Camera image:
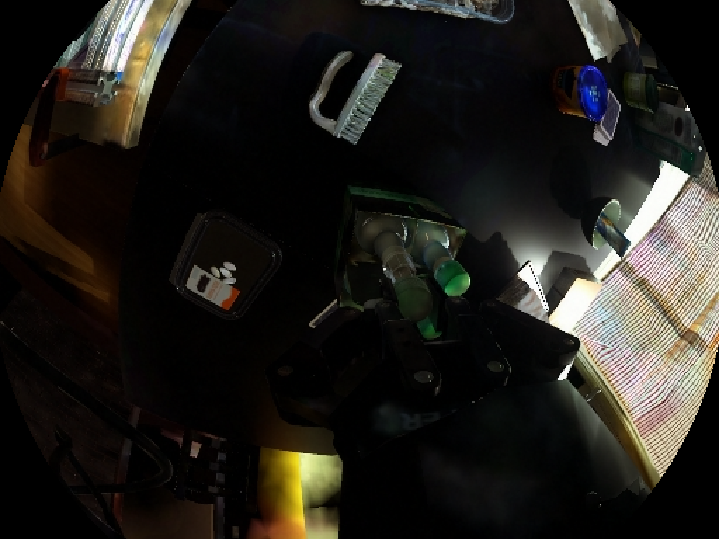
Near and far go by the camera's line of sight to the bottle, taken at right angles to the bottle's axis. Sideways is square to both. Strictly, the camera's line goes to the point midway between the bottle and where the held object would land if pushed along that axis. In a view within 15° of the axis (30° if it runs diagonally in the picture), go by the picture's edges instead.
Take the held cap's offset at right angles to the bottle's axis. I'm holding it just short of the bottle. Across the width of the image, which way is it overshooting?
To the left.

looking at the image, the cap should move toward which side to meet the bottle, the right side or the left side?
the right side

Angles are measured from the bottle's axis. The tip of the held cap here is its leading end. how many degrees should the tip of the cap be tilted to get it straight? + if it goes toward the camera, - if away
+18°
